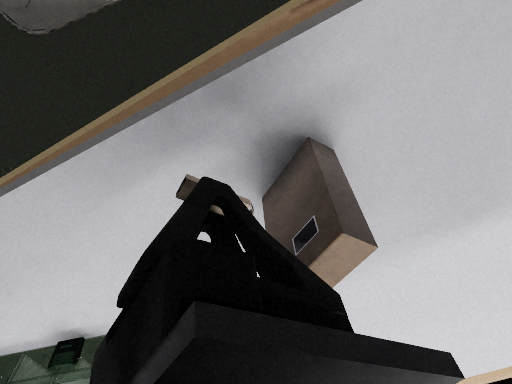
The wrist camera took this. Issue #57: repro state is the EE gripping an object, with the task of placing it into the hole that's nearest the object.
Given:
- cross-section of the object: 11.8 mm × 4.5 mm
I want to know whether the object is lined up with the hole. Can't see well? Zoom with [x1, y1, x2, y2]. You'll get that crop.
[160, 140, 340, 320]
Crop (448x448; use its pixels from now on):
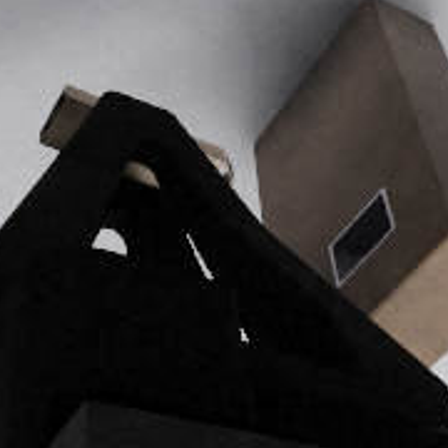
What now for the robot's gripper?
Roll the object 6° clockwise, as seen from its rear end. Shift the object 10.4 mm toward the viewer. Then push it straight in.
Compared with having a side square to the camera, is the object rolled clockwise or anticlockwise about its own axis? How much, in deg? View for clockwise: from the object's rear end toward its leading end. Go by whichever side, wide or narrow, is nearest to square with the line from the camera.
32° clockwise
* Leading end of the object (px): (227, 183)
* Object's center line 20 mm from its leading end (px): (137, 147)
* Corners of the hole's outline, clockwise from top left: (381, 191), (391, 228), (339, 284), (331, 246)
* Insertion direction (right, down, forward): [0.86, 0.36, 0.36]
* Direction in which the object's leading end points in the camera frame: [0.85, 0.37, 0.37]
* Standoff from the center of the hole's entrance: 26.7 mm
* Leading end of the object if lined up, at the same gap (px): (245, 193)
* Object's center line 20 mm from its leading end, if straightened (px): (137, 148)
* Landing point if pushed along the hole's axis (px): (336, 226)
